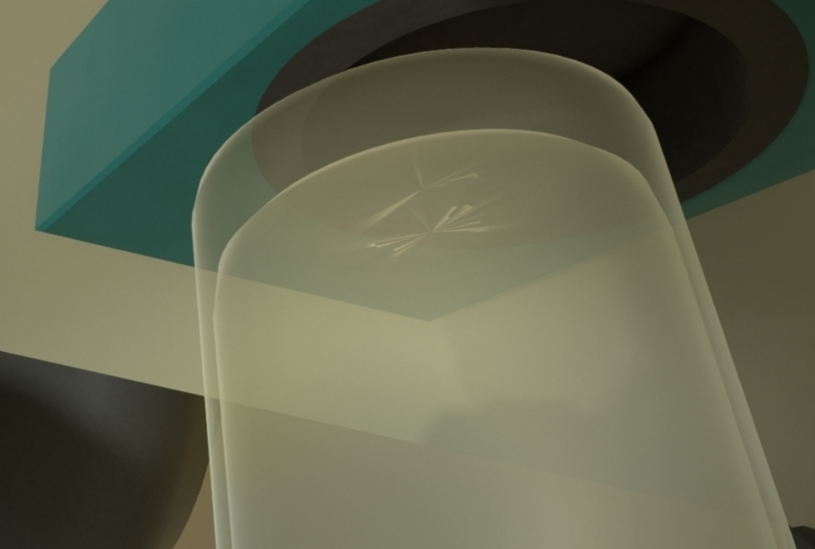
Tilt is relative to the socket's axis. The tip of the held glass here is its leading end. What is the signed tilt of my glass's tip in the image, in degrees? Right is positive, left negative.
-6°
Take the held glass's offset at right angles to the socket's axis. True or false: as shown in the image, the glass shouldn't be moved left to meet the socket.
True
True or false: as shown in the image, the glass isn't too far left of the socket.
False
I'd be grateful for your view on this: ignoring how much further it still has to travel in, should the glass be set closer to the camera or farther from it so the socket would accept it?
farther
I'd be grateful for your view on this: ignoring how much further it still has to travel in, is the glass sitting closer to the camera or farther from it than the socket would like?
closer
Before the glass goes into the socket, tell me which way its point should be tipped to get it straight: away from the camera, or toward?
Toward
